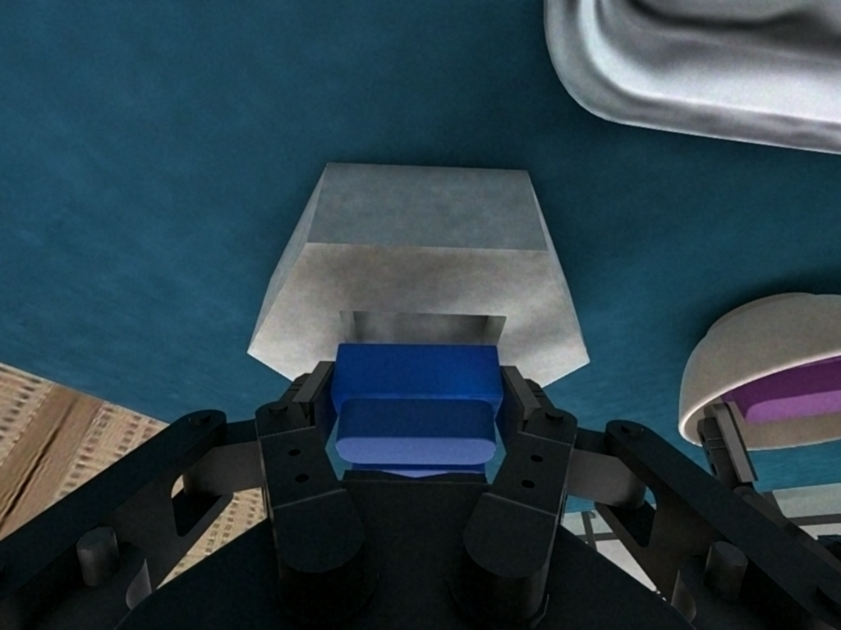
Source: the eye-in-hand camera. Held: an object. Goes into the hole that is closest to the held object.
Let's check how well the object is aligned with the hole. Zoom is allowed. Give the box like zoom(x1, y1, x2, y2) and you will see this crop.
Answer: zoom(260, 180, 610, 530)
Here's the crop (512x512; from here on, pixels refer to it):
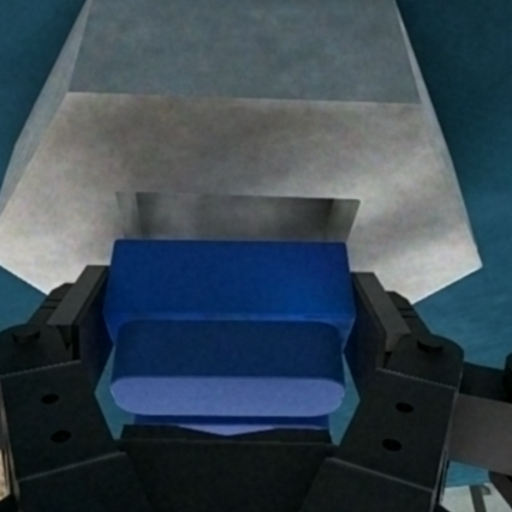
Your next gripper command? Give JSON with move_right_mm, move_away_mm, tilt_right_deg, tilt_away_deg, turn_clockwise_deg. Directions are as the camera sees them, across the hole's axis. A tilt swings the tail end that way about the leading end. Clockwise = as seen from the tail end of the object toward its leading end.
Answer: {"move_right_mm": 1.0, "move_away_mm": -6.3, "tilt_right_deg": 0, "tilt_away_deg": 1, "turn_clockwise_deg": 2}
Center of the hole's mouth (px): [234, 261]
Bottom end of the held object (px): [230, 296]
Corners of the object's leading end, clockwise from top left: [113, 236], [347, 239], [319, 343], [142, 340]
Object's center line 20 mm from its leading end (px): [229, 360]
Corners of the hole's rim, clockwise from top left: [115, 191], [361, 198], [322, 313], [138, 308]
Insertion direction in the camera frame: [0.01, -0.79, 0.61]
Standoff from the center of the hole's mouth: 8.6 mm
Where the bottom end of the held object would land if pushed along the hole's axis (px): [230, 272]
